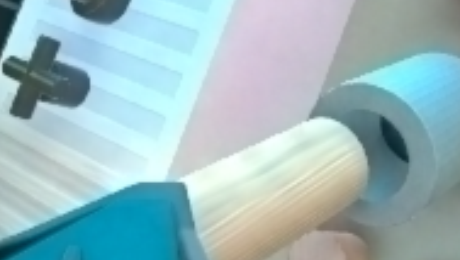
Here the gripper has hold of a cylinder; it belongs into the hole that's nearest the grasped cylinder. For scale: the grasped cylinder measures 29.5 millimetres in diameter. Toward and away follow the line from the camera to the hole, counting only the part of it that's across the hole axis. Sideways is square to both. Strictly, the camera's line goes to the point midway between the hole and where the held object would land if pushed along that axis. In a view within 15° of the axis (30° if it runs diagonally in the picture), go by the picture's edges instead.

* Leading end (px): [329, 161]
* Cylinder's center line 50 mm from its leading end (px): [221, 221]
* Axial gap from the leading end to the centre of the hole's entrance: 6.6 mm
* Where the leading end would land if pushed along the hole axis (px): [339, 156]
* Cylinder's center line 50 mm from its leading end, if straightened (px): [228, 216]

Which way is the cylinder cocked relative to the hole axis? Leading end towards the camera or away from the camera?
Towards

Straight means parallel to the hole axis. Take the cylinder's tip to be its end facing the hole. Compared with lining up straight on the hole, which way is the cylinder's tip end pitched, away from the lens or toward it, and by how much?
Toward the lens, 4°

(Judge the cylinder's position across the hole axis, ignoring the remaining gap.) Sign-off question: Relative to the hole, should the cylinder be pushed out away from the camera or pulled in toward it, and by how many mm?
In toward the camera, 9.1 mm

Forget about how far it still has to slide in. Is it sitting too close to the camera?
No
